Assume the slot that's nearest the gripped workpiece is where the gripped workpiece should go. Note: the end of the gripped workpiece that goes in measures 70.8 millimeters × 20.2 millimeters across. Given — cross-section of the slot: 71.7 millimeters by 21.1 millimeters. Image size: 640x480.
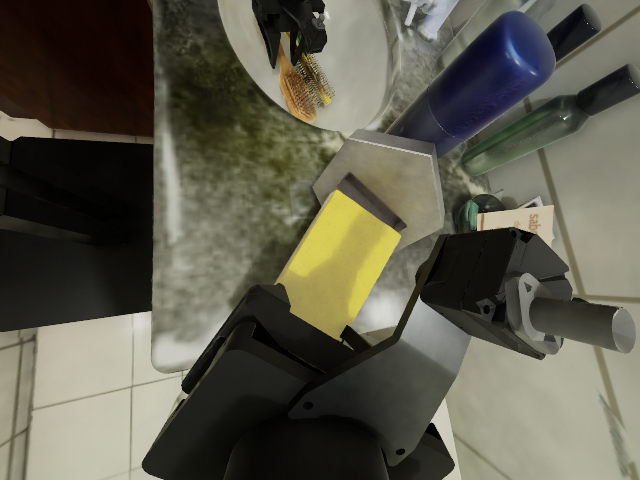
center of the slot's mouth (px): x=371, y=205
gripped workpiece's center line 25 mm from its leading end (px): x=351, y=238
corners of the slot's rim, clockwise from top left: x=349, y=170, x=408, y=226, x=391, y=236, x=335, y=186
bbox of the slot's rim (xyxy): [335, 170, 408, 236]
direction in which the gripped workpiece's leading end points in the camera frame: [0.52, -0.85, 0.09]
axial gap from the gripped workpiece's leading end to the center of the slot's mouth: 13 mm
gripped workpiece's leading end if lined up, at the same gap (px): x=366, y=213
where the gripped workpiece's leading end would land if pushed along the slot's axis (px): x=370, y=205
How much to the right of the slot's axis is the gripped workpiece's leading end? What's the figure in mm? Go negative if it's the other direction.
-1
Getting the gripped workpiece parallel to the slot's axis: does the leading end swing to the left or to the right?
left
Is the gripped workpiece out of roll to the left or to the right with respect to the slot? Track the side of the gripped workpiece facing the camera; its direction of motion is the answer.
right
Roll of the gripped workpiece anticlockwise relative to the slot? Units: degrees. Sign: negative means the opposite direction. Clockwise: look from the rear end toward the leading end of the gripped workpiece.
-2
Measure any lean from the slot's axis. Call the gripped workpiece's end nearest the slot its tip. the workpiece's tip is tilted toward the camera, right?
yes
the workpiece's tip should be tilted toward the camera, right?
no
